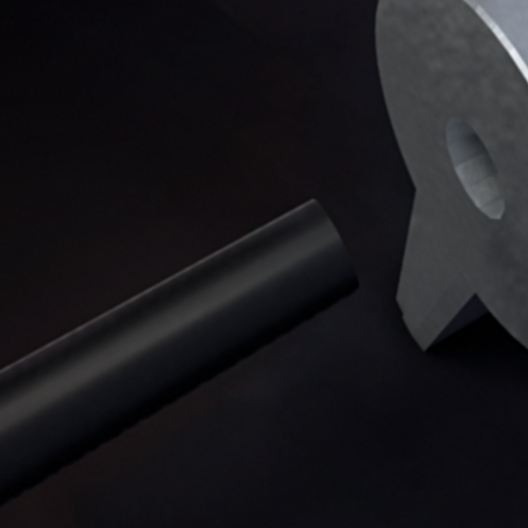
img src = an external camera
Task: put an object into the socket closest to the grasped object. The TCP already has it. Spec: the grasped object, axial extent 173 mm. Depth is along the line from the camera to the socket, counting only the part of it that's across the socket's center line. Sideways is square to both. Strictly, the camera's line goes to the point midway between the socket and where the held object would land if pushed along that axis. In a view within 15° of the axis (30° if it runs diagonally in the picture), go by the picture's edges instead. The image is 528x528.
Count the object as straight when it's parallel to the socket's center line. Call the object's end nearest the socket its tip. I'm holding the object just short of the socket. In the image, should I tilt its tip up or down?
Down
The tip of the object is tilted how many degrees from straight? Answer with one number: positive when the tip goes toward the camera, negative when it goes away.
+4.2°
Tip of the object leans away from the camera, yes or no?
No
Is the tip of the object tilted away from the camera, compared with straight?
No
